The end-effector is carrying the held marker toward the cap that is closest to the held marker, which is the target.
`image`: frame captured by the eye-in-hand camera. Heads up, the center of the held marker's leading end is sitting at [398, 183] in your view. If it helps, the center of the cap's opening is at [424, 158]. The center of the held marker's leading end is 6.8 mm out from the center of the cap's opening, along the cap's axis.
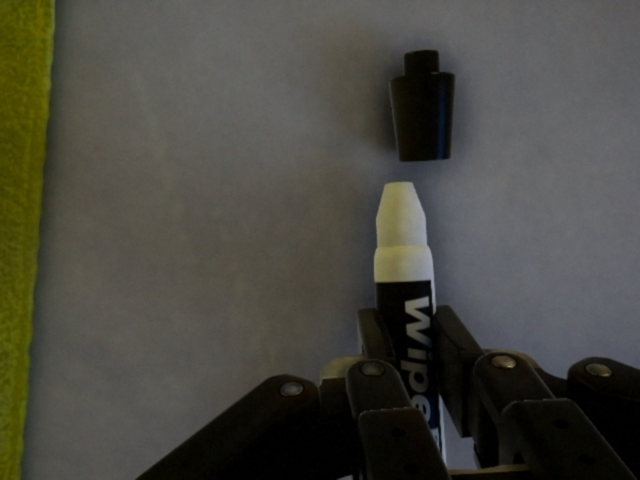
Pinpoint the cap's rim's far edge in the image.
[423, 158]
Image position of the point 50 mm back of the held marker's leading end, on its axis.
[407, 354]
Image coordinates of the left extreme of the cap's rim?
[399, 160]
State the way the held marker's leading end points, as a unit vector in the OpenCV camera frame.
[-0.05, -1.00, 0.05]
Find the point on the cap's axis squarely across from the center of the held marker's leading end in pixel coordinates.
[425, 182]
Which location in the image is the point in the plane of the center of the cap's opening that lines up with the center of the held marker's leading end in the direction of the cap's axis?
[397, 160]
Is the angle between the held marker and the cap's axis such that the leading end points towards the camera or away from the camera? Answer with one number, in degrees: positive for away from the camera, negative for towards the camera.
12
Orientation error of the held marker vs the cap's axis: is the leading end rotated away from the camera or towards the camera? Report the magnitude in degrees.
Away, 12 degrees
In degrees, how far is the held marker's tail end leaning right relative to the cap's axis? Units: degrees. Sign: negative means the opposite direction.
1
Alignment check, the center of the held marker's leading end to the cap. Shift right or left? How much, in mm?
Right, 7.8 mm
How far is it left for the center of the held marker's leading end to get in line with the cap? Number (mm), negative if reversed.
-7.8
